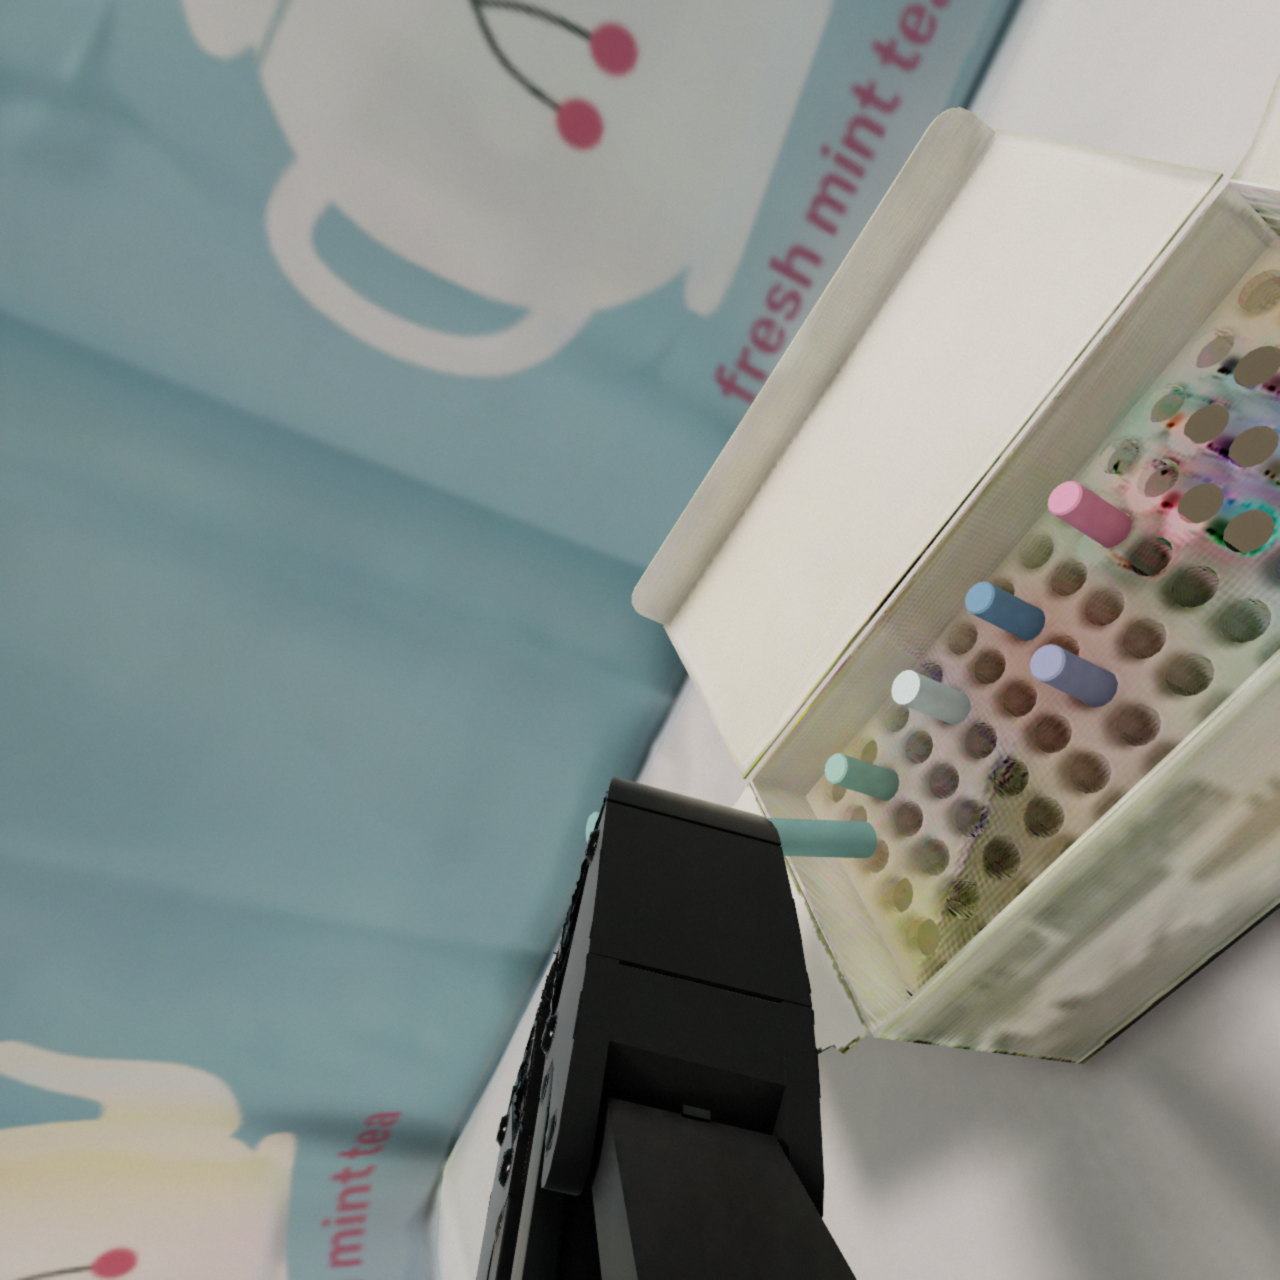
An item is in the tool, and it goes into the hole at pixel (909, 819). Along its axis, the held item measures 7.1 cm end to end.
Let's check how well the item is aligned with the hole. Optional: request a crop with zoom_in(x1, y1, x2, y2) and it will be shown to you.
zoom_in(740, 760, 950, 970)
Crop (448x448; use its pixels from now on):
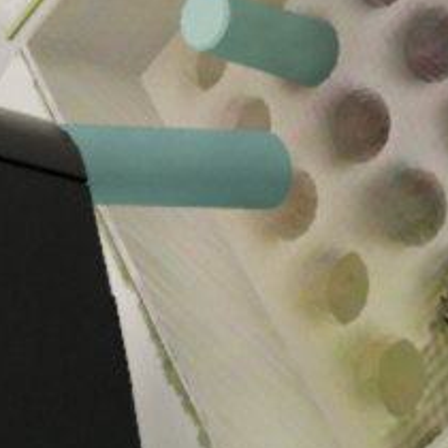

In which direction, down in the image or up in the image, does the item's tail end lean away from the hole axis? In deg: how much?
down, 11°

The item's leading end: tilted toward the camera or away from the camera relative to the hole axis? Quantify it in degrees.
toward, 4°

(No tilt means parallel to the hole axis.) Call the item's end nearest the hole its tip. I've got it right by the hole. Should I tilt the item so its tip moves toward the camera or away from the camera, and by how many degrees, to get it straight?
Tip away from the camera, 4°

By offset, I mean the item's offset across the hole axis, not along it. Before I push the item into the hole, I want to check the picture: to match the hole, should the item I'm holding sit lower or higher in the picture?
higher

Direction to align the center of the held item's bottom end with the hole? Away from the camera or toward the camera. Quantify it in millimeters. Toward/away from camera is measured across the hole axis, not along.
away, 2.2 mm

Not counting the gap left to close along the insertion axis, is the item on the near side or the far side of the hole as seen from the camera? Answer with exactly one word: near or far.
near

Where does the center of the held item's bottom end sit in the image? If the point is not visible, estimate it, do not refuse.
(266, 170)

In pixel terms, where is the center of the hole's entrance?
(360, 125)

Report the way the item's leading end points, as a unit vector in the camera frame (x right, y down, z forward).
[0.90, 0.12, 0.42]

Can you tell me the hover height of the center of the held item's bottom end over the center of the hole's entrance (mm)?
15.2 mm

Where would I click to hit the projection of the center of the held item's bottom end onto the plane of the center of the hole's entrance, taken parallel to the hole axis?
(358, 196)
